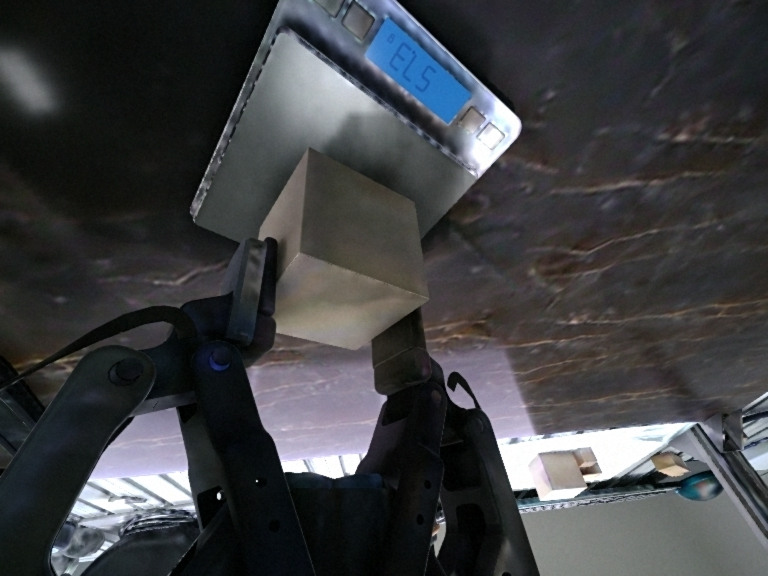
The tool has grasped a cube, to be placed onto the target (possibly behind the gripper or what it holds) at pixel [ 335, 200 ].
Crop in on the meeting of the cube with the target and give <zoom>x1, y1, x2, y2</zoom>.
<zoom>130, 0, 600, 470</zoom>
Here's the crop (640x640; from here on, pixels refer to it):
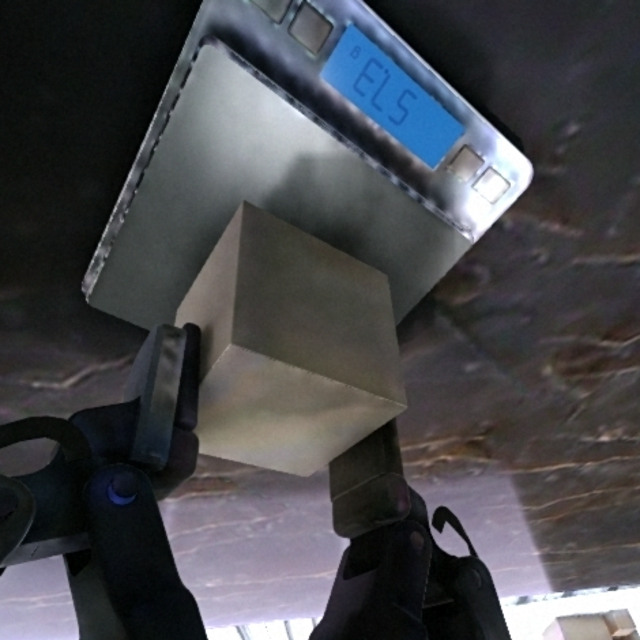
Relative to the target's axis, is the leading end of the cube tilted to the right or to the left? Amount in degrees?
1 degree right
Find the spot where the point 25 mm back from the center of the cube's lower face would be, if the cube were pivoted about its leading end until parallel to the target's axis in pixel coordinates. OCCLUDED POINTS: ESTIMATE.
(280, 341)
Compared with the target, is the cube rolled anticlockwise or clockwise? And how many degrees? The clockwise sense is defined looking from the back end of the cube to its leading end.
2 degrees anticlockwise
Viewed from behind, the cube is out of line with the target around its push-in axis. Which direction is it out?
Counterclockwise
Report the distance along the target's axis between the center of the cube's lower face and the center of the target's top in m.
0.012 m
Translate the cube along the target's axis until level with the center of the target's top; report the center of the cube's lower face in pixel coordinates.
(280, 273)
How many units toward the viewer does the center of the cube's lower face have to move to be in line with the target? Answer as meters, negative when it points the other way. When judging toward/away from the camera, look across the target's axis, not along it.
0.000
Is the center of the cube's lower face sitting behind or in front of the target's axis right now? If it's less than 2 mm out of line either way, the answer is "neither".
neither
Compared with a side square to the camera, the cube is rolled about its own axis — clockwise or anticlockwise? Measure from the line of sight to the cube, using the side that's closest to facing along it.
clockwise
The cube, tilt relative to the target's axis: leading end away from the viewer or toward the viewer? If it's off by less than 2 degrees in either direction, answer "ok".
toward
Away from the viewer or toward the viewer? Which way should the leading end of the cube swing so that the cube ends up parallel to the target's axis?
away
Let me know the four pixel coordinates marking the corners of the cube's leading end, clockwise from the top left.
(243, 198), (387, 274), (305, 357), (176, 309)
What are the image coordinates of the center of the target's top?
(279, 273)
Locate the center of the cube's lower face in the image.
(280, 292)
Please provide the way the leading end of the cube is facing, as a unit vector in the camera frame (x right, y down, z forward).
[-0.06, -0.83, 0.55]
